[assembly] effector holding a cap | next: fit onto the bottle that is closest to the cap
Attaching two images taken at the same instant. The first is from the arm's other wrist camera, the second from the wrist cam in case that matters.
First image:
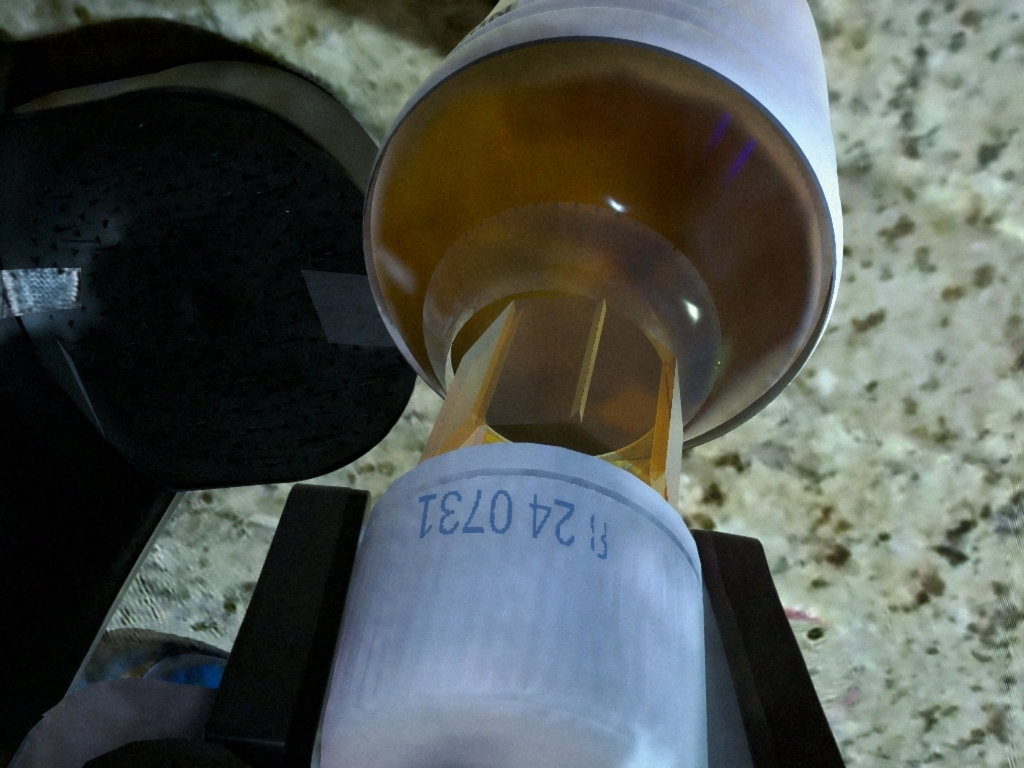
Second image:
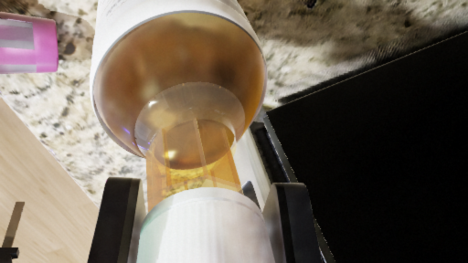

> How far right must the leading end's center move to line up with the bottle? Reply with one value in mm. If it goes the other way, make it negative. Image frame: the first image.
0
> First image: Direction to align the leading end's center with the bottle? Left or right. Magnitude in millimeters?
0 mm
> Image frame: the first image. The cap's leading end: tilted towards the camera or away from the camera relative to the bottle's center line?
Towards
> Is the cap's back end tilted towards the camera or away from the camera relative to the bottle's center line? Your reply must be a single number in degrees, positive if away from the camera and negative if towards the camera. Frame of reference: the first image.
6
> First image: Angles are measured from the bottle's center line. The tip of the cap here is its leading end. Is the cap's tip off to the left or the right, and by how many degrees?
The left, 5°
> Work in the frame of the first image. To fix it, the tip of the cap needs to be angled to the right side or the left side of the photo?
It needs to be angled to the right side.
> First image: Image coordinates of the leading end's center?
[529, 569]
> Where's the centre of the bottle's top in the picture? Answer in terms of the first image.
[542, 517]
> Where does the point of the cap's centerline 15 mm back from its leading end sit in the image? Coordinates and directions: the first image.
[511, 711]
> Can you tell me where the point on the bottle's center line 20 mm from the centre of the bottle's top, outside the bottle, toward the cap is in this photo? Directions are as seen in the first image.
[503, 671]
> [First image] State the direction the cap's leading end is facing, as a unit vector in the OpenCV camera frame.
[0.11, -0.62, 0.78]
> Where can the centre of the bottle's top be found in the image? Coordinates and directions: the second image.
[199, 209]
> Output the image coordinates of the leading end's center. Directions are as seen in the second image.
[203, 233]
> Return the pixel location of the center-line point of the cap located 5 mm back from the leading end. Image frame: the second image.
[205, 250]
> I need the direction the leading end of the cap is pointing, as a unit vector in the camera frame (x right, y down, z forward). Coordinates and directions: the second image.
[-0.14, -0.56, 0.82]
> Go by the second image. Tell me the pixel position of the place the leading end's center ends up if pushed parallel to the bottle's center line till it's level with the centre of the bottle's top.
[199, 209]
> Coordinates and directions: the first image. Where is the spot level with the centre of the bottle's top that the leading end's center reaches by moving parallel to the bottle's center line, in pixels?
[542, 518]
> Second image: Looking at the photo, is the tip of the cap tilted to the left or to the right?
To the right.
